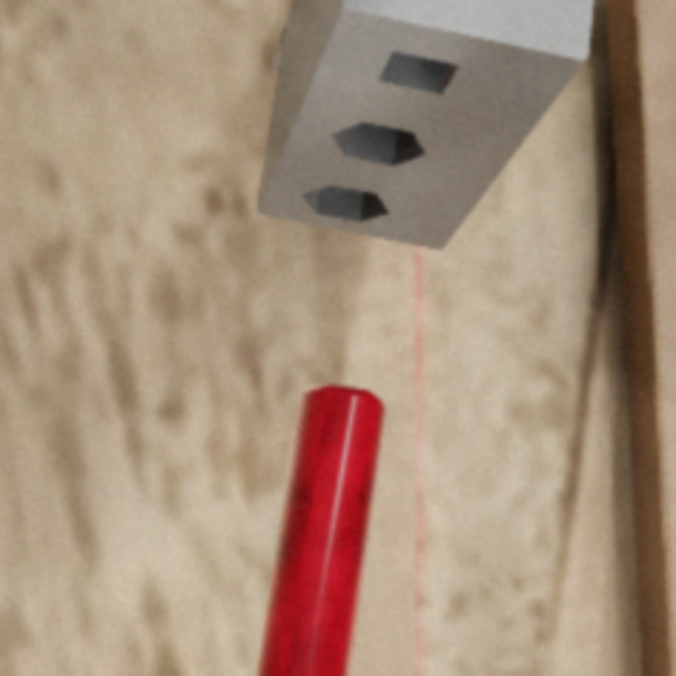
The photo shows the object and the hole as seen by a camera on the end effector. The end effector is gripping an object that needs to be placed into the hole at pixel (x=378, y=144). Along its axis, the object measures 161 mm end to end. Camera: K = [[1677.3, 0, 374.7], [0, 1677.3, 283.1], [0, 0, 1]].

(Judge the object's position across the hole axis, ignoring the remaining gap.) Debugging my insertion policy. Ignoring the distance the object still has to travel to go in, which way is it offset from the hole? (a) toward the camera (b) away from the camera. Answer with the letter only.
a
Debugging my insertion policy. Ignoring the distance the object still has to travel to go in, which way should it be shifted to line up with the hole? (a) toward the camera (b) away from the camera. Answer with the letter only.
b
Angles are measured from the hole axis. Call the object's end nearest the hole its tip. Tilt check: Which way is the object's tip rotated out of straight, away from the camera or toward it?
The tip is rotated 6° toward the camera.
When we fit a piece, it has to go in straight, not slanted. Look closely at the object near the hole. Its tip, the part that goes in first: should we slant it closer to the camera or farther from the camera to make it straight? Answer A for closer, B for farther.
B
